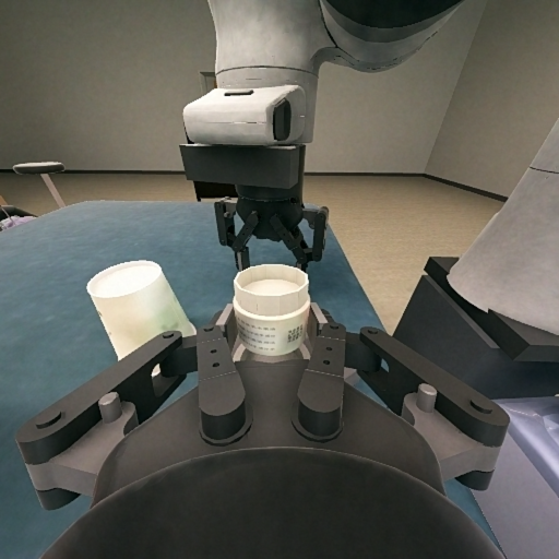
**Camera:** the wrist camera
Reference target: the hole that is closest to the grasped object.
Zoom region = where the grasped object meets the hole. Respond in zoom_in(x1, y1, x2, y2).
zoom_in(170, 240, 370, 440)
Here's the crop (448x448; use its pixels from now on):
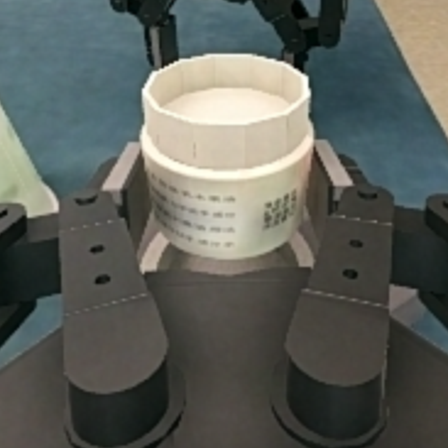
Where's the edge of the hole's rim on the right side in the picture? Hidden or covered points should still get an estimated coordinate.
[299, 269]
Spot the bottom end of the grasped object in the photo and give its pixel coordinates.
[229, 206]
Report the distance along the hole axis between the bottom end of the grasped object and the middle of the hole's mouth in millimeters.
36.2 mm
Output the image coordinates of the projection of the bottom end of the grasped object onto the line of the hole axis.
[227, 205]
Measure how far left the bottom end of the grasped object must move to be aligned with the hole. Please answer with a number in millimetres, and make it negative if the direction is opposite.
0.6
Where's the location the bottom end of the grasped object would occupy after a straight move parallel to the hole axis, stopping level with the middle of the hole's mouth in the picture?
[229, 271]
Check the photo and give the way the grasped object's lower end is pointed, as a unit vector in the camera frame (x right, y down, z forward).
[0.00, 0.90, 0.43]
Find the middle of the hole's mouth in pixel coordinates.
[228, 271]
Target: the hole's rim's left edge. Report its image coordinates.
[155, 273]
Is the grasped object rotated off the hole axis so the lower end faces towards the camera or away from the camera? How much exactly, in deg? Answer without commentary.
towards, 10°
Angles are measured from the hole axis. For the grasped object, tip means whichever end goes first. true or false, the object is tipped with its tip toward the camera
true
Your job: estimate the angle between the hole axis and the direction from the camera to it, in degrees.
33°
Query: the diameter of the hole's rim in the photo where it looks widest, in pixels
145 px
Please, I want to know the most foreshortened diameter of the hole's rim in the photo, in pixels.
130 px
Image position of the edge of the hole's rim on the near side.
[228, 344]
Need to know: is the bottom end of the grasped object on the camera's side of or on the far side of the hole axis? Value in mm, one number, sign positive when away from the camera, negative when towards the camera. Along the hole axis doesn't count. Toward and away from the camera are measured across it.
-0.1
